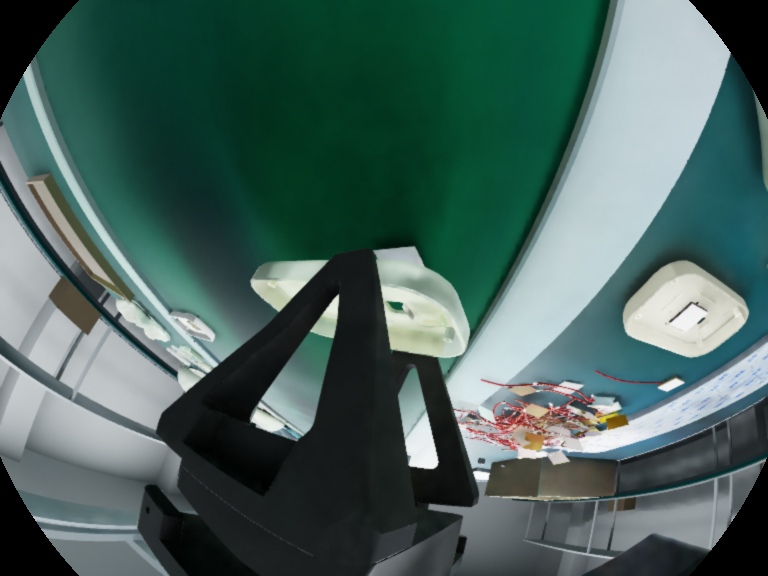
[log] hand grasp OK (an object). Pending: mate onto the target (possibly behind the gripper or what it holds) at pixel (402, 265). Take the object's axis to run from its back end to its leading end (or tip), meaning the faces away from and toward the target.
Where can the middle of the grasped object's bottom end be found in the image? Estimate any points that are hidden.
(354, 296)

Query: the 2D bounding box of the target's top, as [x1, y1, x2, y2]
[372, 245, 430, 282]

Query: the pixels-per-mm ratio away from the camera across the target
1.4

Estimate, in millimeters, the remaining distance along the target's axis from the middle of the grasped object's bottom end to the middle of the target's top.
28.3 mm

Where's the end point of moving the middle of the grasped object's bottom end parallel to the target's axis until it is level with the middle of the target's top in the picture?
(374, 252)

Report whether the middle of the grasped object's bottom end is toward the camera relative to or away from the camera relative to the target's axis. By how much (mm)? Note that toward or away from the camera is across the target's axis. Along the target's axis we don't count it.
Toward, 1.6 mm

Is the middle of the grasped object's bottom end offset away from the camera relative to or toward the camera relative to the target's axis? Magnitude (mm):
Toward, 1.6 mm

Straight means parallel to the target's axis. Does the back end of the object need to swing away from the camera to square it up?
No

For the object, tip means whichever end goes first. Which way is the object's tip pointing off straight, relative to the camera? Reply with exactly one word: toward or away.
toward

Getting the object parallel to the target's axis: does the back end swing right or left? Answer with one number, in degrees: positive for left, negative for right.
0

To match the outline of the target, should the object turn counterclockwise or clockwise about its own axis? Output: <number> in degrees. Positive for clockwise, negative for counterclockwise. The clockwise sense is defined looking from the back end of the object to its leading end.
-2

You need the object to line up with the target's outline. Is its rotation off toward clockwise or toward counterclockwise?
It's off toward clockwise.
